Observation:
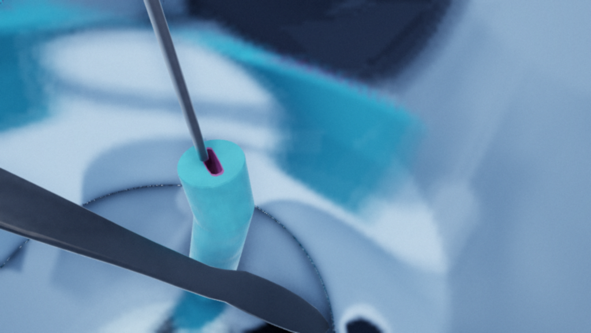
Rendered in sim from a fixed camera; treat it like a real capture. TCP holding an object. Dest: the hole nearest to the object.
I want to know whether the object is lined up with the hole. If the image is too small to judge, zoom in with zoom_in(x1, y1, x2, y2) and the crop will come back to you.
zoom_in(110, 30, 290, 210)
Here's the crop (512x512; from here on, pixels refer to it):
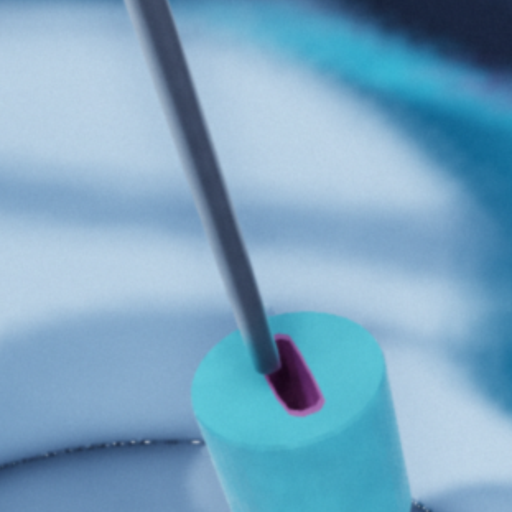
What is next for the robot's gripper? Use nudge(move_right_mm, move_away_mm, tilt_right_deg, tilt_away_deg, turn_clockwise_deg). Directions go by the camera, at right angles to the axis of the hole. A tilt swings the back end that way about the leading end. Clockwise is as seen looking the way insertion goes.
nudge(1.9, -2.0, 1, 0, 0)
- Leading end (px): (265, 362)
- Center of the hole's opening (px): (288, 374)
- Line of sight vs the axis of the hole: 48 degrees
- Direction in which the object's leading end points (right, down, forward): [0.07, 0.71, 0.70]
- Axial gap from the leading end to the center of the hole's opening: 1 mm
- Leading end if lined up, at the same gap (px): (286, 369)
